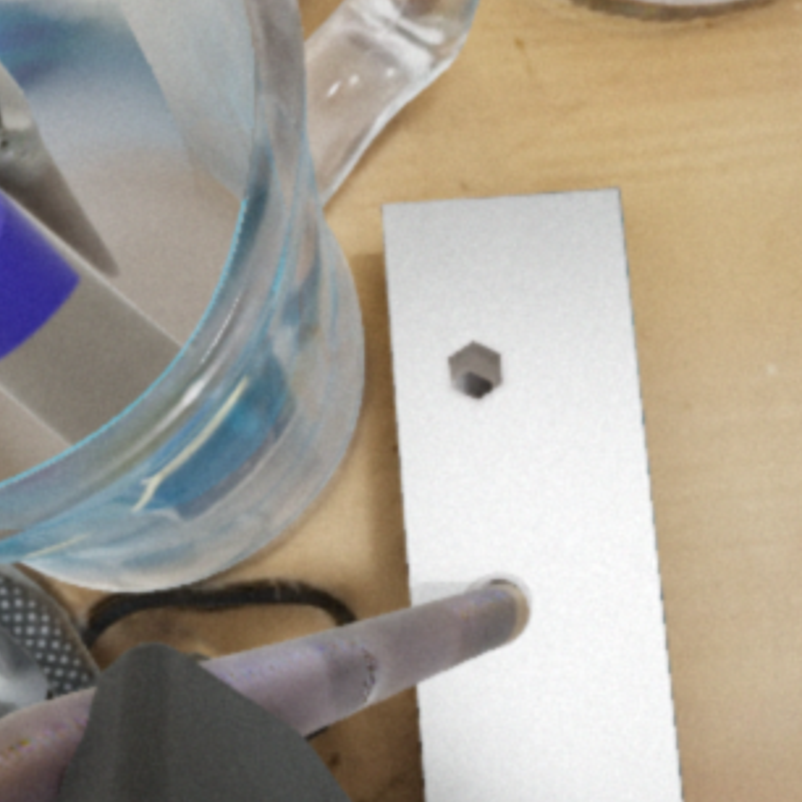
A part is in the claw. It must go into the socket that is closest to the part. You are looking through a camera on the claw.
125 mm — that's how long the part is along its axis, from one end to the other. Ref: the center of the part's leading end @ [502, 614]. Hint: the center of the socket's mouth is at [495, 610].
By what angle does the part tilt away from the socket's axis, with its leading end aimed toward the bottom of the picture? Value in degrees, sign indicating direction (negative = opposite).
-3
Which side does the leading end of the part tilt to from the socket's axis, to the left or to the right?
Right
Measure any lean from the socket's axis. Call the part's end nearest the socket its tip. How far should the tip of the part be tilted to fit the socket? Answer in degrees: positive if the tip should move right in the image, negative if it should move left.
-15°
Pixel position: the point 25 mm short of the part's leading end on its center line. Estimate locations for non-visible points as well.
[451, 632]
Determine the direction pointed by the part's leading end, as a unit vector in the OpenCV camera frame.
[0.23, 0.14, 0.96]
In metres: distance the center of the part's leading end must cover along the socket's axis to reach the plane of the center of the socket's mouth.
Hard to tell from nearly end-on: probably 0.011 to 0.032 m. A look from the side would settle it.
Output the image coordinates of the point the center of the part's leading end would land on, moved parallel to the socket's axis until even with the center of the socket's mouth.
[496, 609]
